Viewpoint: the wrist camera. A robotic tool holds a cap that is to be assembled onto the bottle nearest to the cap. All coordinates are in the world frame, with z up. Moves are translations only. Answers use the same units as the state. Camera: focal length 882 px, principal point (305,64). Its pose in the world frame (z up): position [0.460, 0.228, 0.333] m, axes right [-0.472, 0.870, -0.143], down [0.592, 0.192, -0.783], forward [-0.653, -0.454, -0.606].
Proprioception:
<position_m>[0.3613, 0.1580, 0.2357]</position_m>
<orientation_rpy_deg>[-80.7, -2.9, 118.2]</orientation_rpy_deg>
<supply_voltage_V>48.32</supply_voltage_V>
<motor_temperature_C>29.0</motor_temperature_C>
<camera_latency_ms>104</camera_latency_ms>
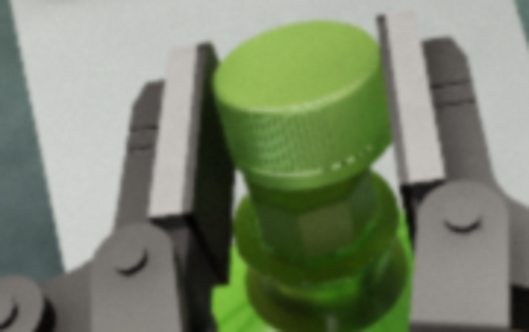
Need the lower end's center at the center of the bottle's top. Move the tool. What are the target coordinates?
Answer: [0.3597, 0.1538, 0.2248]
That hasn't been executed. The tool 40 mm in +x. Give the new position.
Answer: [0.4013, 0.1580, 0.2357]
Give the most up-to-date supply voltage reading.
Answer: 48.32 V
